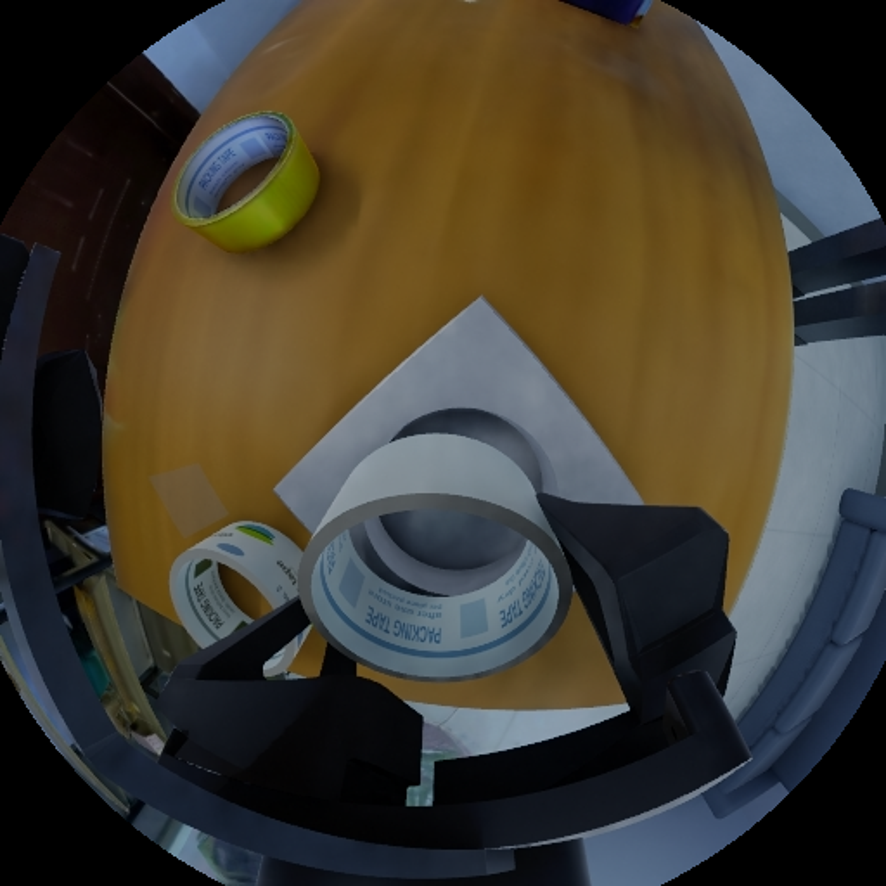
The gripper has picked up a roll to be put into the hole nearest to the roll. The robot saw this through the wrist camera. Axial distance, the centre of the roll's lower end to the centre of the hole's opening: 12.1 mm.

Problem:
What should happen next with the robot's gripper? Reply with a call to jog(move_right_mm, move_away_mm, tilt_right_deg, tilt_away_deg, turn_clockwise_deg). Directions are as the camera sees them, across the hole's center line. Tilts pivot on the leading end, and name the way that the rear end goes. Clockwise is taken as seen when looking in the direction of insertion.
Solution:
jog(10.5, -5.5, 1, -13, 0)
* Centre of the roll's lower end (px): (438, 532)
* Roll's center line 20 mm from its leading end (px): (436, 563)
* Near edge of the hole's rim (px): (457, 407)
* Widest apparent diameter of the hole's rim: 197 px
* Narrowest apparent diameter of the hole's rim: 187 px
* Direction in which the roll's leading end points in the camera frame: [0.02, -0.34, 0.94]
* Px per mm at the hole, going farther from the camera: 2.2
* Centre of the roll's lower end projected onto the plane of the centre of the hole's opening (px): (438, 522)
